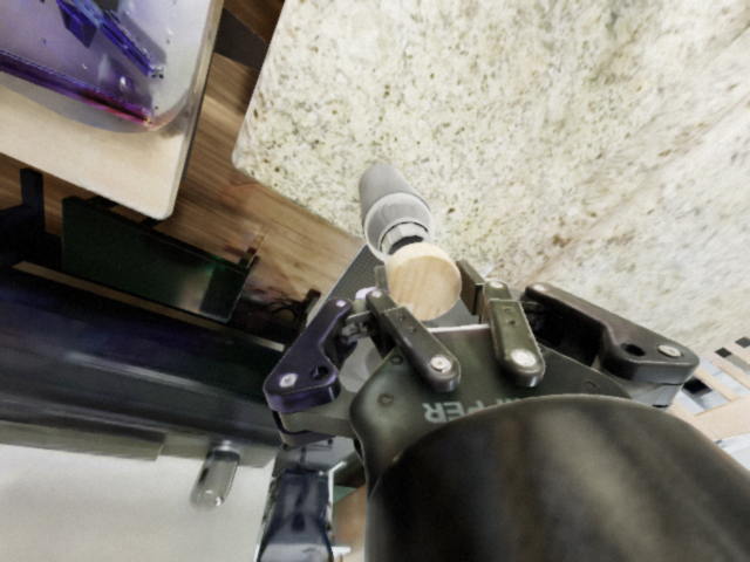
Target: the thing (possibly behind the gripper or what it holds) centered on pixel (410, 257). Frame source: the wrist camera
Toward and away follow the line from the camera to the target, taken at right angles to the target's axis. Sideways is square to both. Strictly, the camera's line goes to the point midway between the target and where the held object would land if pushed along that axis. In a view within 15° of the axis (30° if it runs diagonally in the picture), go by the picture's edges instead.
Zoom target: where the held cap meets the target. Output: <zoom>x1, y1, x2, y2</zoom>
<zoom>350, 210, 470, 330</zoom>
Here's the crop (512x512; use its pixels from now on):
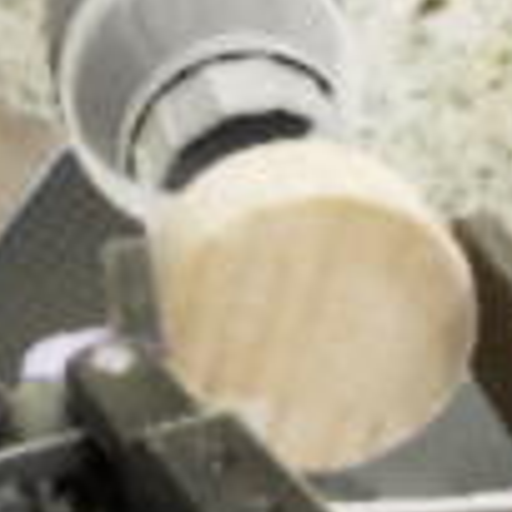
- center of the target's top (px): (258, 203)
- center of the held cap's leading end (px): (288, 279)
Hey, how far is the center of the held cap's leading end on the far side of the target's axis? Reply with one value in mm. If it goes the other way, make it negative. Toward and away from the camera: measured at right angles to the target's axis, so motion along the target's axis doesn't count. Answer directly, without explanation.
0.5
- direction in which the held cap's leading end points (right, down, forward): [-0.03, -0.43, 0.90]
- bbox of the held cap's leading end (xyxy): [142, 139, 434, 403]
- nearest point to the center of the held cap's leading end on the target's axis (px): (288, 276)
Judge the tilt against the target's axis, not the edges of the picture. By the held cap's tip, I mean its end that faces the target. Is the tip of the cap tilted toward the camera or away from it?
away
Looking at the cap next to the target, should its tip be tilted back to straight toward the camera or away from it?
Its tip should be tilted back toward the camera.
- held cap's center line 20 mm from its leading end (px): (312, 332)
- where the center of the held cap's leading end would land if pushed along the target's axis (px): (257, 206)
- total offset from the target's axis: 0.6 mm
